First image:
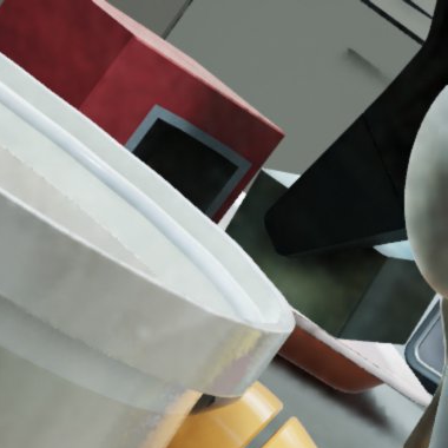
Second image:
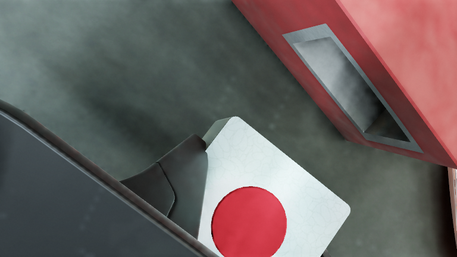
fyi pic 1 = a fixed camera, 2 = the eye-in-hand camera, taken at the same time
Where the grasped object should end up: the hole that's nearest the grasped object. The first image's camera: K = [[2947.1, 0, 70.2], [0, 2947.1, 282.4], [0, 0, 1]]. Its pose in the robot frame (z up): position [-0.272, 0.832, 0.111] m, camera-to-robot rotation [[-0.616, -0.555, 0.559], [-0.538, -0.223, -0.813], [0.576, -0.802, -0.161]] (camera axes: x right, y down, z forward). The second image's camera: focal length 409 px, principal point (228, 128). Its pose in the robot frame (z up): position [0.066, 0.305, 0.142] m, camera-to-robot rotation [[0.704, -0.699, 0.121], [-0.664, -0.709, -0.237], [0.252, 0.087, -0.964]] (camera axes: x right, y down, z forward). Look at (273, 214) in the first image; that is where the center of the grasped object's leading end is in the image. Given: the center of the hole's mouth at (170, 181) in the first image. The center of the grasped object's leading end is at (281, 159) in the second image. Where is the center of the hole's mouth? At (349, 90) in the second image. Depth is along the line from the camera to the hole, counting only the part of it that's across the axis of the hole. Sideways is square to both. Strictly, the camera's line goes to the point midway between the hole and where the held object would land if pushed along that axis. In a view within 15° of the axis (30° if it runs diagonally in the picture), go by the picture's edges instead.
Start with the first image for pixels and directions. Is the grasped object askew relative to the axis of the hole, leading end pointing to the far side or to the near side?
Near side
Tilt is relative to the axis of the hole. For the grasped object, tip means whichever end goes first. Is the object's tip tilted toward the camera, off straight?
Yes.
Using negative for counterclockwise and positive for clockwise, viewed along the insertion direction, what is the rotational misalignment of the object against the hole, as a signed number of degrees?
-9°
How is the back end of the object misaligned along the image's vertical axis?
Tilted up
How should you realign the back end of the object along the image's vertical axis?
Tilt it down
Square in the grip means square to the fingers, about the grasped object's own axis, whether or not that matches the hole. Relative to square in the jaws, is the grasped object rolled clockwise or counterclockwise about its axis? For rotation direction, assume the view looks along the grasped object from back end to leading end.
Counterclockwise
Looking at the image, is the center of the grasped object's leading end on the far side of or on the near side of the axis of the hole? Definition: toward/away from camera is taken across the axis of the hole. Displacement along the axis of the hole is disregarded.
Near side
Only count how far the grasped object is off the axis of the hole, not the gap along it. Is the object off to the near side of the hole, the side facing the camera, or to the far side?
near
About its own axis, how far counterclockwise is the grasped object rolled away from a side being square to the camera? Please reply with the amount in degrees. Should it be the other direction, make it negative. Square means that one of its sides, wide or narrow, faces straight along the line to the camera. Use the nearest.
11
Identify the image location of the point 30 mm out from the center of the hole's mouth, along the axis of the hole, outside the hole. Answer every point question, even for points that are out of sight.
(252, 251)
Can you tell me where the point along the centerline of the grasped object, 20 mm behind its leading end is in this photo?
(339, 261)
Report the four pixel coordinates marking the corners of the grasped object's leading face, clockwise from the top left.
(258, 167), (333, 181), (286, 259), (210, 248)
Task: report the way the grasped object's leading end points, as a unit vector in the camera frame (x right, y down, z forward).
[-0.71, -0.54, 0.46]
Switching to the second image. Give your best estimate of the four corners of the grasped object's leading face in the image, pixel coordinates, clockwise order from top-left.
(218, 117), (234, 113), (353, 208), (317, 196)
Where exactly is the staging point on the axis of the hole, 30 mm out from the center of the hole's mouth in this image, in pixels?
(280, 161)
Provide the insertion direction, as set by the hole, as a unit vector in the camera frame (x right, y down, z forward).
[0.70, -0.70, 0.12]
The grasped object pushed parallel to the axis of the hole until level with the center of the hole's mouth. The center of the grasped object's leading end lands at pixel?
(359, 79)
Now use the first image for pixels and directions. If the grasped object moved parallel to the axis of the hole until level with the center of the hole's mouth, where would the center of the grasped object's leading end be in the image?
(185, 142)
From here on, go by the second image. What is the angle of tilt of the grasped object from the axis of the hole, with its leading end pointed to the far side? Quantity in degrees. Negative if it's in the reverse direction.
0
